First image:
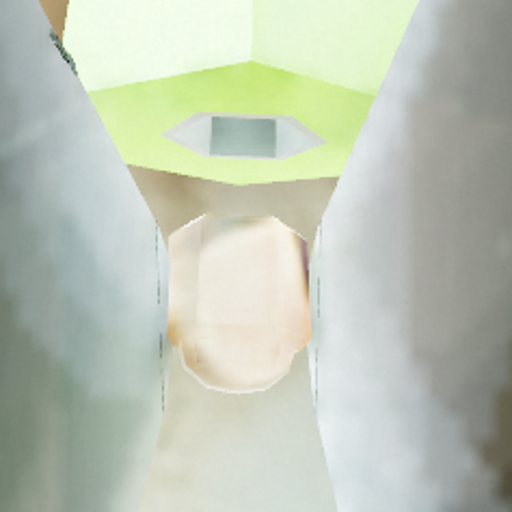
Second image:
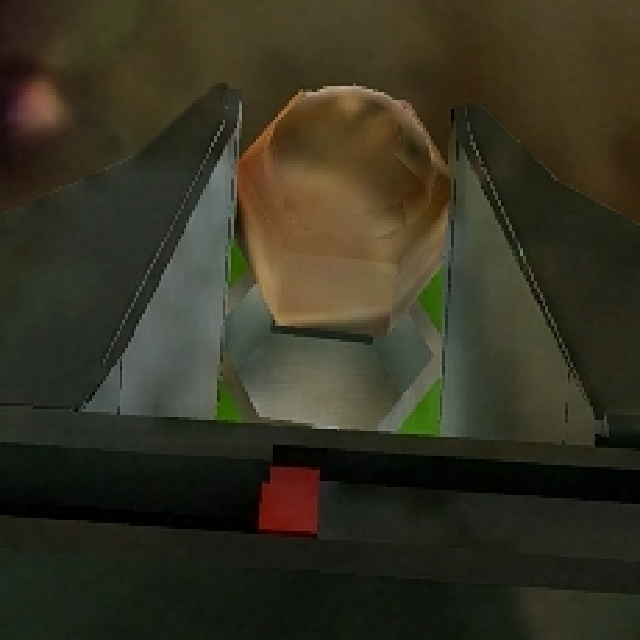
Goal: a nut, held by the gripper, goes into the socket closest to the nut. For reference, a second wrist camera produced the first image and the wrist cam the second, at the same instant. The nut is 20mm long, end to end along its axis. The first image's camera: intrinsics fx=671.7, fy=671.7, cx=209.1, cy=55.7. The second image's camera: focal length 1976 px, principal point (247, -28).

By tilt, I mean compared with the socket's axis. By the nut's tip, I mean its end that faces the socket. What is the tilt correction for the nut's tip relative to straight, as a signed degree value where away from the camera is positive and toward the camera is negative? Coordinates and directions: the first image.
-8°
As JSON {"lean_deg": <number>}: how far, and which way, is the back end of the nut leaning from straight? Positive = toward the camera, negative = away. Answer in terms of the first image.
{"lean_deg": 8}
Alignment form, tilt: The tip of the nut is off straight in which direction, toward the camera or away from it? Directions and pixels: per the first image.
The tip is off straight by 8° away from the camera.
